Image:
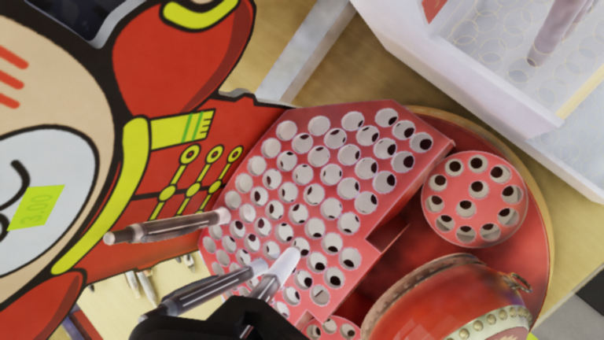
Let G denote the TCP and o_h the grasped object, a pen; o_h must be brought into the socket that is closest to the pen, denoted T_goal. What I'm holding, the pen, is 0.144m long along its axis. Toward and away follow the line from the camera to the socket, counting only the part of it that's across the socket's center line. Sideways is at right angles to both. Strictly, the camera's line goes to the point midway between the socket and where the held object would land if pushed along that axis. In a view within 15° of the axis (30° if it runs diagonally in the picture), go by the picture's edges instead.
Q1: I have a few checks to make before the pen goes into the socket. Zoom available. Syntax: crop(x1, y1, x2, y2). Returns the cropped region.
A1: crop(260, 210, 360, 310)
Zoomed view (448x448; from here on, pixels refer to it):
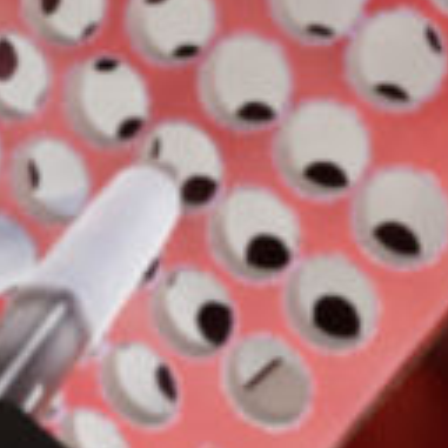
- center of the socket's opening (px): (178,166)
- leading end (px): (166,172)
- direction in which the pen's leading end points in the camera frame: [0.22, -0.10, 0.97]
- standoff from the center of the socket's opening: 4.4 mm
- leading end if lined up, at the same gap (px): (166,173)
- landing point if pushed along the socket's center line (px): (178,165)
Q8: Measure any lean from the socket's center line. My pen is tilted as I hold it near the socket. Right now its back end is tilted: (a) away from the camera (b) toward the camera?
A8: b
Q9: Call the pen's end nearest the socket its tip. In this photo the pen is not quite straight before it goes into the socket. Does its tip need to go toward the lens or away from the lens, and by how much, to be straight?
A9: Toward the lens, 7°
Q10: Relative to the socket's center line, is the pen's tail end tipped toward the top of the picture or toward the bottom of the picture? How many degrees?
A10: 8 deg down
